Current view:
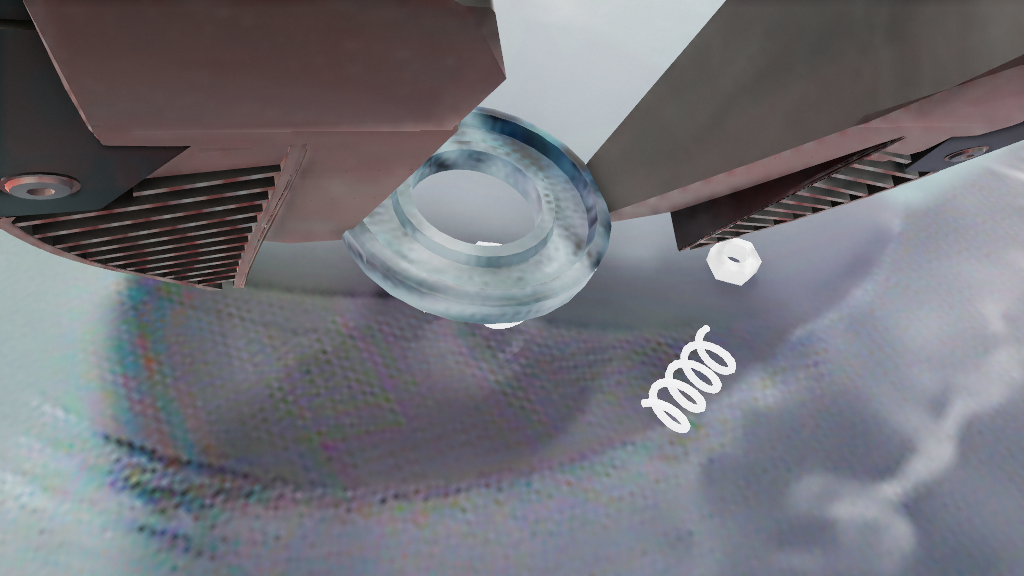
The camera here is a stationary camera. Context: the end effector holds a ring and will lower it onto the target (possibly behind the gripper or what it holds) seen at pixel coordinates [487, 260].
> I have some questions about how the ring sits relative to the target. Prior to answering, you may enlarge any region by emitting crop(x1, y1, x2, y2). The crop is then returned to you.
crop(270, 30, 640, 400)
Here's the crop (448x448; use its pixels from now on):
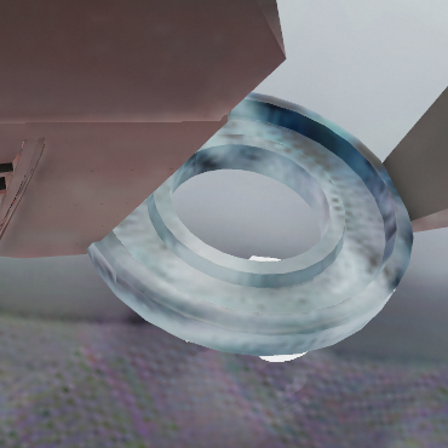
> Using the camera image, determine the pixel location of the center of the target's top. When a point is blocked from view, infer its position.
(263, 278)
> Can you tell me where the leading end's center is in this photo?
(244, 223)
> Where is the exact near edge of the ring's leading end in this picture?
(243, 356)
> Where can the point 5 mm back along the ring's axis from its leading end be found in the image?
(251, 199)
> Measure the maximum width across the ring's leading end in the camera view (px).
327 px
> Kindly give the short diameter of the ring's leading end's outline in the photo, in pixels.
230 px
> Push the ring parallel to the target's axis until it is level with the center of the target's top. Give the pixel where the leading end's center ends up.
(245, 256)
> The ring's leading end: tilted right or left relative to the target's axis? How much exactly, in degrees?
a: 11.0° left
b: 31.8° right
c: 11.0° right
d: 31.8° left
a
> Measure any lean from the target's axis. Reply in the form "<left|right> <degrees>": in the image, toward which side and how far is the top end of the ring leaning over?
right 11.0
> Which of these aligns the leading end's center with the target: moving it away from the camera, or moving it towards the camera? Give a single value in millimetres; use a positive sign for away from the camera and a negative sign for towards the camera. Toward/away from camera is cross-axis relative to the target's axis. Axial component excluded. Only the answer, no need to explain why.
-4
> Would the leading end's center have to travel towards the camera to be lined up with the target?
yes
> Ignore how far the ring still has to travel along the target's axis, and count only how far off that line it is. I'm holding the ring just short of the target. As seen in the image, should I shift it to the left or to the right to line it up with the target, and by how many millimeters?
To the right, 3 mm
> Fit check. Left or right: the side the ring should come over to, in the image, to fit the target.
Right
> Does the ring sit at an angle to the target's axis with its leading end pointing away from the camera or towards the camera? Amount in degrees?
towards, 1.4°
